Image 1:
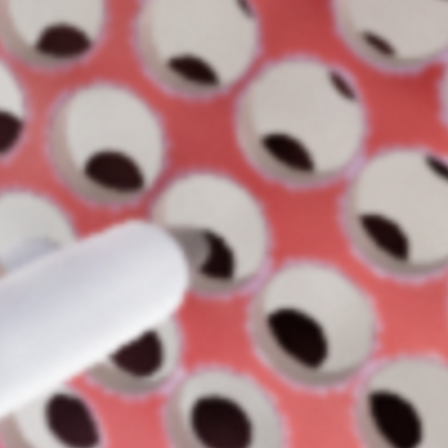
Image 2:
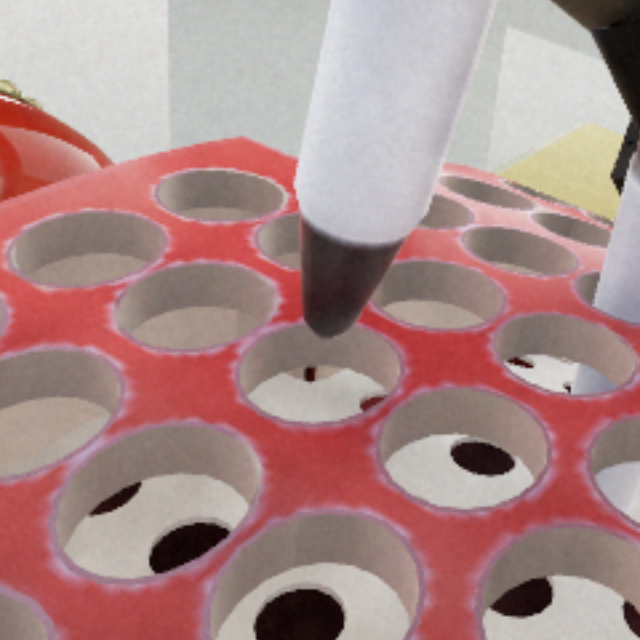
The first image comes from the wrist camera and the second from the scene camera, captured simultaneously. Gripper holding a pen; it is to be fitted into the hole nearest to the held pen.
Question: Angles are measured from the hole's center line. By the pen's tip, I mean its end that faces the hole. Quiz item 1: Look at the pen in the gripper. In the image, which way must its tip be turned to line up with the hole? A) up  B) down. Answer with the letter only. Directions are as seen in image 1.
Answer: A
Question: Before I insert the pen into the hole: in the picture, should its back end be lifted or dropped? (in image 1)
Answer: Dropped
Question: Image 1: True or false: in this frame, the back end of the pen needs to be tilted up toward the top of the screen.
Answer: False
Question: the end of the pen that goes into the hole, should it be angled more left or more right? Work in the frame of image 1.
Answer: left
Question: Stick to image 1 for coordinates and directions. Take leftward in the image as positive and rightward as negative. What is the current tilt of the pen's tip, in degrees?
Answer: -9°
